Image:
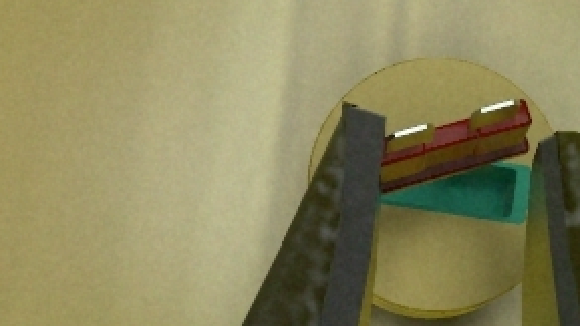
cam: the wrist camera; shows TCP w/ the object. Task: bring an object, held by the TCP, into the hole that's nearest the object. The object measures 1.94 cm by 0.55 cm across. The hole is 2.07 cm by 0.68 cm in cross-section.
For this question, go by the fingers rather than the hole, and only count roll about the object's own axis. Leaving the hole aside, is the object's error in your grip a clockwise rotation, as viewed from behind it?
No
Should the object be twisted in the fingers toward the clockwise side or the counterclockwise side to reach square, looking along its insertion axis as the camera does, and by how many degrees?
the clockwise side, 21.1 degrees
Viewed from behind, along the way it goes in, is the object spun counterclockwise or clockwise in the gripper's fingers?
counterclockwise
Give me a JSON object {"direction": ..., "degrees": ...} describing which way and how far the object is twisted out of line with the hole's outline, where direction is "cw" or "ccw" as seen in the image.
{"direction": "ccw", "degrees": 25.1}
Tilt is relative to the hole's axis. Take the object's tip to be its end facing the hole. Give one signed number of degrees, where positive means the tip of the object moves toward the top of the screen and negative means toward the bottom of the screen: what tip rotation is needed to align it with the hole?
1.7
